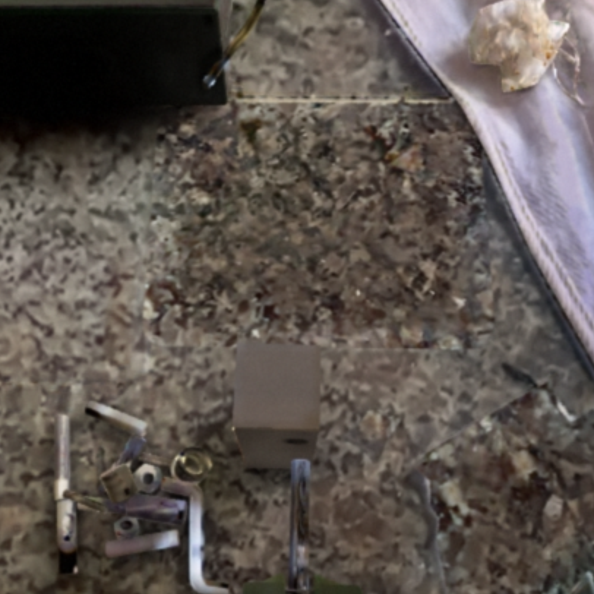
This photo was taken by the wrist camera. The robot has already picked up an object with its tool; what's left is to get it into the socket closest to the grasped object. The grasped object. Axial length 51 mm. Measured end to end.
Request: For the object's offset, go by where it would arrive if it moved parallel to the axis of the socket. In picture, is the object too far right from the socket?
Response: Yes
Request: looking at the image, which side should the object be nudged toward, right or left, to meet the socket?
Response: left
